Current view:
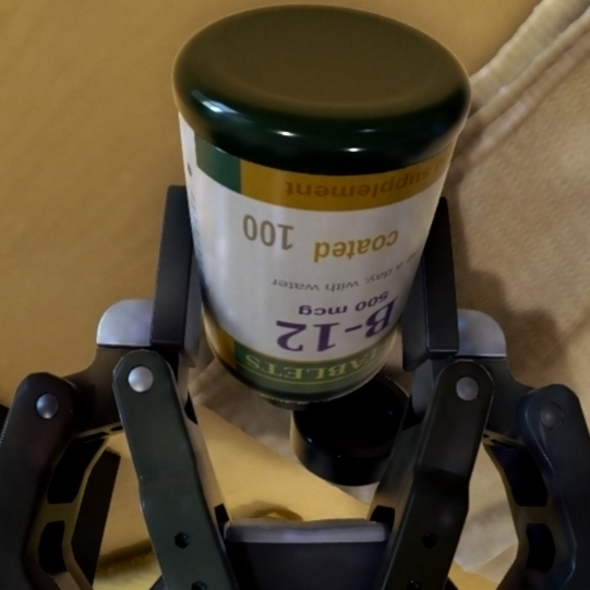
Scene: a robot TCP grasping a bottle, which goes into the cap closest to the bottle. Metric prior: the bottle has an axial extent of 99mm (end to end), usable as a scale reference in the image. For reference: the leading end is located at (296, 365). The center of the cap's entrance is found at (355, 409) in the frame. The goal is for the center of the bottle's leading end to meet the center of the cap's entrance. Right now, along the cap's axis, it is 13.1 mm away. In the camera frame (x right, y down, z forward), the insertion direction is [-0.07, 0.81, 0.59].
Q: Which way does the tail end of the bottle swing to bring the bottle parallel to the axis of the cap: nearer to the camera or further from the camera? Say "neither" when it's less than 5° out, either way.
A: Further
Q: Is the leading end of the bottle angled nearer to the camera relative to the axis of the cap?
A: No
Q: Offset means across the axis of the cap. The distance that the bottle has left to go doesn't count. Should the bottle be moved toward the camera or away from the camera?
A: toward the camera
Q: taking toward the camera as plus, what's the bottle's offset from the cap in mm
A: -3.6 mm
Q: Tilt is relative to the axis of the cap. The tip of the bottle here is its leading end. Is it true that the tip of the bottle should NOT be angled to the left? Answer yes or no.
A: yes
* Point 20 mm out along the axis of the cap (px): (362, 363)
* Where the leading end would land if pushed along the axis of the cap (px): (295, 394)
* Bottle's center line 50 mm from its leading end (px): (306, 250)
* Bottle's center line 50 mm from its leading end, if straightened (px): (305, 217)
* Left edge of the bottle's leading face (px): (246, 358)
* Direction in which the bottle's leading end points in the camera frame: [-0.08, 0.63, 0.77]
